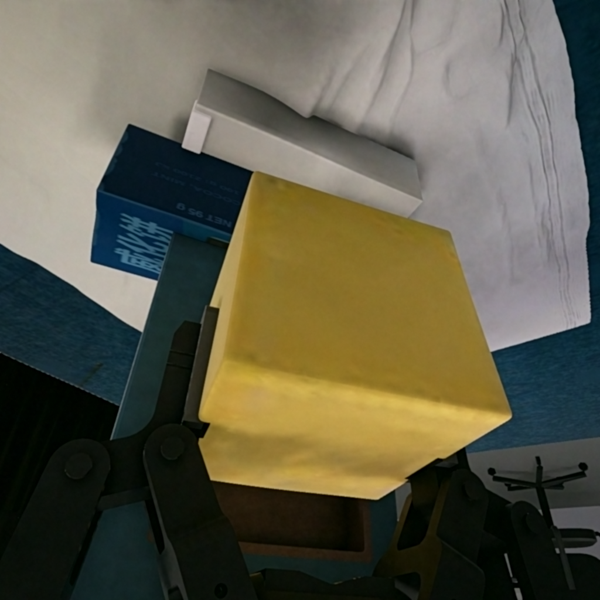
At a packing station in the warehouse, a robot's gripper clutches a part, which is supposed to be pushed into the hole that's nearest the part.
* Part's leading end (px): [286, 396]
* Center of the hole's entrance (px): [277, 436]
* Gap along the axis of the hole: 0.0135 m
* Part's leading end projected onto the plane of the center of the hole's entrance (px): [273, 408]
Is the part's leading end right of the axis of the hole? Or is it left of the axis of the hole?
Left
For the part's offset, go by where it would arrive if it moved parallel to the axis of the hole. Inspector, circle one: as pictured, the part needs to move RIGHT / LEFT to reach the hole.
Right
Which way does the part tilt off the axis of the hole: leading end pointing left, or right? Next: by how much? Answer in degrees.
Right, 5°
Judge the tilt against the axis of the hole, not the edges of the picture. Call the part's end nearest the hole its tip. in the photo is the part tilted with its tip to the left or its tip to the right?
right
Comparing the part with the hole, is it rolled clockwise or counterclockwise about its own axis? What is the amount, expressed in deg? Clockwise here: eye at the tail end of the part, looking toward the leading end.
0°
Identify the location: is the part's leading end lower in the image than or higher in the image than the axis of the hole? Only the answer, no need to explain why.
Higher
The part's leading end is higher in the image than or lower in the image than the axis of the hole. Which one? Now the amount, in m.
Higher, 0.0109 m
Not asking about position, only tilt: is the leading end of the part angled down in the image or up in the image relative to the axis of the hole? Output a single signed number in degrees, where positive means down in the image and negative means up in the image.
6
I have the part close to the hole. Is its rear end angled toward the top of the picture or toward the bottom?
Top
